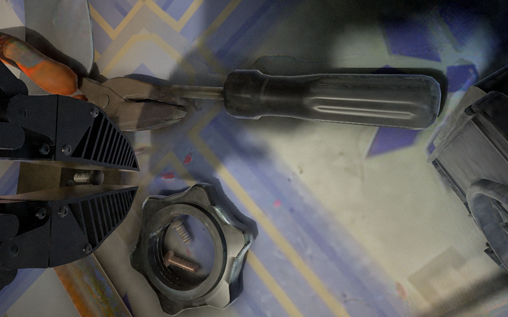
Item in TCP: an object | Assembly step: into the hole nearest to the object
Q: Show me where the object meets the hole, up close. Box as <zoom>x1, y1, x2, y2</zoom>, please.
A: <zoom>40, 130, 140, 230</zoom>
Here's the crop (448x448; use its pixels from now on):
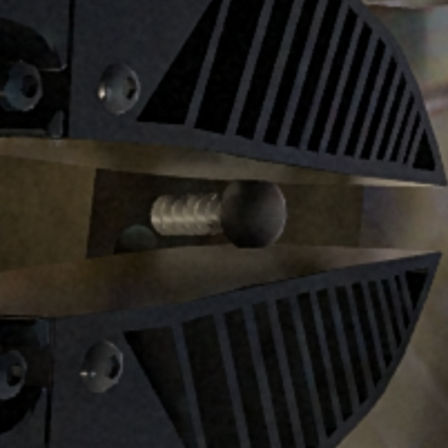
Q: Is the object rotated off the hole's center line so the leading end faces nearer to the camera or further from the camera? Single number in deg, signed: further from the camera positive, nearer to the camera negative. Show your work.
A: If it were straight, the object would be seen about 43° from end-on
It's seen about 44° from end-on
Its tail end leans 44 - 43 = 1° further from the camera, so its leading end points nearer to the camera
So: -1
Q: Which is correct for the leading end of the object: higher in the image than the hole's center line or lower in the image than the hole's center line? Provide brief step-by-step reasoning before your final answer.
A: Leading end at (153, 215), hole at (136, 253)
Gap along the axis ≈ 2.4 mm
Pushed straight in, it lands at (137, 215)
Its miss has a component of 37.7 px toward the top of the picture
Scale that way ≈ 8.9 px/mm
Offset = 37.7 / 8.9 = 4.2 mm
So: Higher
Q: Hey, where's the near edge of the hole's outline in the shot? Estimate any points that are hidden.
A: (113, 253)
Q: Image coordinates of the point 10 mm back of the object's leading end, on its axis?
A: (223, 213)
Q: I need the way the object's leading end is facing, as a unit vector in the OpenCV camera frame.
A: [-0.94, 0.04, 0.35]
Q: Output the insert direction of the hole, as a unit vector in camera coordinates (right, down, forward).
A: [-0.93, 0.02, 0.36]
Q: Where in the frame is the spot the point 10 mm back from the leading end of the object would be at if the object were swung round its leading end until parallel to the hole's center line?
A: (223, 215)
